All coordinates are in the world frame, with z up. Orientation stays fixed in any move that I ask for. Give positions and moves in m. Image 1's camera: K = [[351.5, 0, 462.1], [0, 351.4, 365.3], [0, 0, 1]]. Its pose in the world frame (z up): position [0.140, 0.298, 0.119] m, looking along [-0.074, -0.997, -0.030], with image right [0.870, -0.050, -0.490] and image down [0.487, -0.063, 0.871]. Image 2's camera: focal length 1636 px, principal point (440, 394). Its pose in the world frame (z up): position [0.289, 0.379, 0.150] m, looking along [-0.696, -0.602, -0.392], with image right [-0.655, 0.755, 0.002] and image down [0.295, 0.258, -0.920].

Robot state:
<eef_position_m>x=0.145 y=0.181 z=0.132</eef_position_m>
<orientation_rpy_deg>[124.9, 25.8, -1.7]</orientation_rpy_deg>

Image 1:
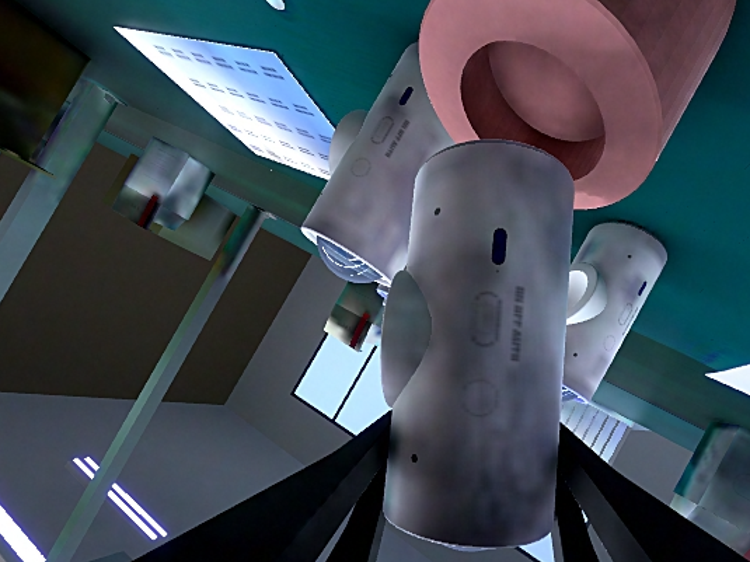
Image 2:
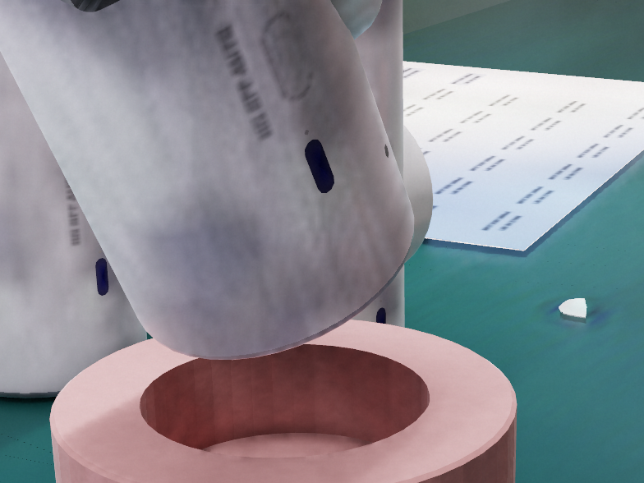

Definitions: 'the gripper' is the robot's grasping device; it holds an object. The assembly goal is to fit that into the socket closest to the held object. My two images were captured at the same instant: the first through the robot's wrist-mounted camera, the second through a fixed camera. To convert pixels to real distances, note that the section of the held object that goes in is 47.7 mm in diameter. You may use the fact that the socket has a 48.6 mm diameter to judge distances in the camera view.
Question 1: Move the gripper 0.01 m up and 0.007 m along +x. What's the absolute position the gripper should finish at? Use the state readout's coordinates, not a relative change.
x=0.152 y=0.181 z=0.142
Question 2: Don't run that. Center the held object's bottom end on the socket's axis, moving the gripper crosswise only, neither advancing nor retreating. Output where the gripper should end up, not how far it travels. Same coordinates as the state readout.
x=0.144 y=0.181 z=0.132
